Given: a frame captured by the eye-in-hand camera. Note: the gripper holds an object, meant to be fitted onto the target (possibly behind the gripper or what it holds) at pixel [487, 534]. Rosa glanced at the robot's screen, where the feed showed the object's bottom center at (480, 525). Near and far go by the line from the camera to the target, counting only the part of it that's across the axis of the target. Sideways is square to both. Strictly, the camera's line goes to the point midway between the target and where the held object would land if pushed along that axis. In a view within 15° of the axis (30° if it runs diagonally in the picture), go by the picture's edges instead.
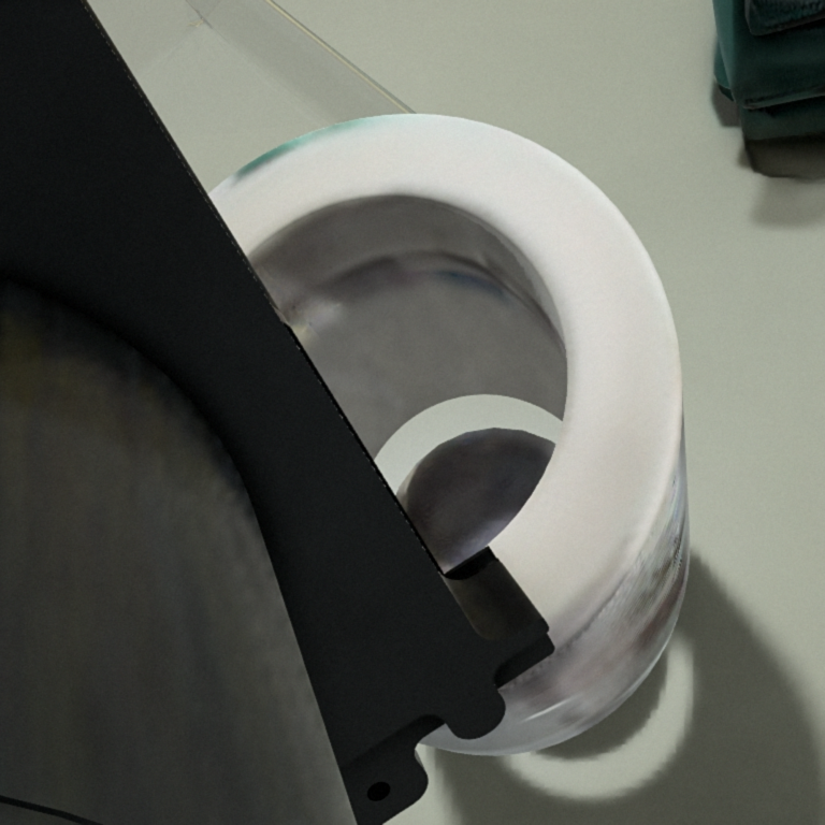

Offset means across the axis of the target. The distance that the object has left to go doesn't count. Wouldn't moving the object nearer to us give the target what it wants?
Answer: No
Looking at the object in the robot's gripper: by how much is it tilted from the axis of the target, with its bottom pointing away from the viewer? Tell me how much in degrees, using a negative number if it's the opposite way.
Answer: 1
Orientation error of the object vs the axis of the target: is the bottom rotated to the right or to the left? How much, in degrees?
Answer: 1 degree right
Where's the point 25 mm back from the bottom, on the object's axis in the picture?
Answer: (462, 498)
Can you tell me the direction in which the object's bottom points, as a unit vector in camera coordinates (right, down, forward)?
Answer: [0.25, 0.38, 0.89]
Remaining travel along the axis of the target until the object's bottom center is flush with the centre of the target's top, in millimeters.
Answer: 15.3 mm
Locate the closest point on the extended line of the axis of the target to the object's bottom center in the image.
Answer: (477, 518)
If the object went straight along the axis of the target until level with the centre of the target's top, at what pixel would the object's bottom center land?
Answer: (489, 540)
